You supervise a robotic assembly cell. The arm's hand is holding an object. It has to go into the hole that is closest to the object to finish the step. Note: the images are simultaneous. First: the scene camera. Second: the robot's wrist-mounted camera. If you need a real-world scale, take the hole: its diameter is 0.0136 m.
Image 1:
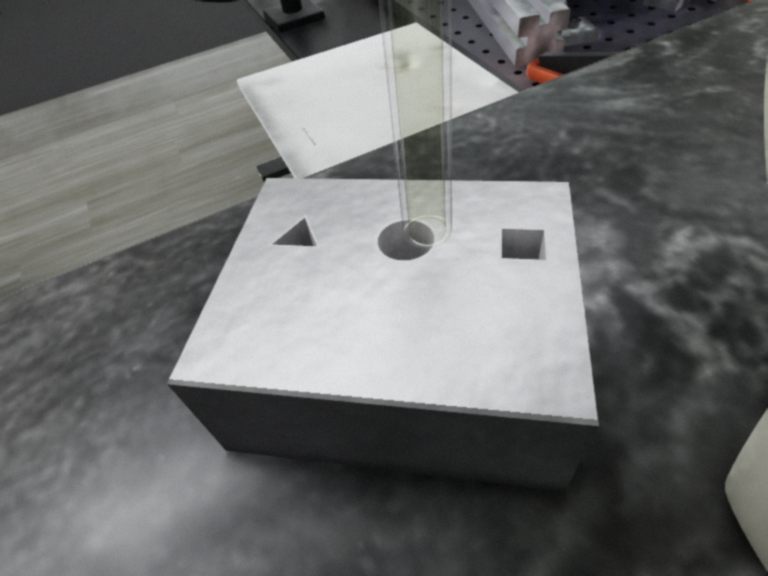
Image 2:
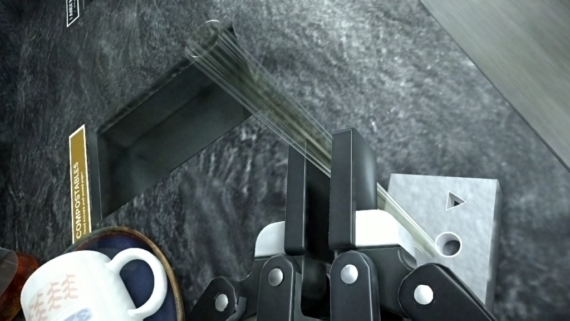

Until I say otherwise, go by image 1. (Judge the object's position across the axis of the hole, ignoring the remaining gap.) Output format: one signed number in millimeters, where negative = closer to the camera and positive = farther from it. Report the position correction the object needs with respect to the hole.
8.0

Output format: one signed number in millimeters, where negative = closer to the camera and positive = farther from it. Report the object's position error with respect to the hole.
-8.0

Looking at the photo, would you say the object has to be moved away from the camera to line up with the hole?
Yes

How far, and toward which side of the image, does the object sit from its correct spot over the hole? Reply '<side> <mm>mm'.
right 5.0mm

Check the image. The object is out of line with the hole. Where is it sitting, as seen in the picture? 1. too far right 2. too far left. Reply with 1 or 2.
1

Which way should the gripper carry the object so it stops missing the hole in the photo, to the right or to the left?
It should carry it to the left.
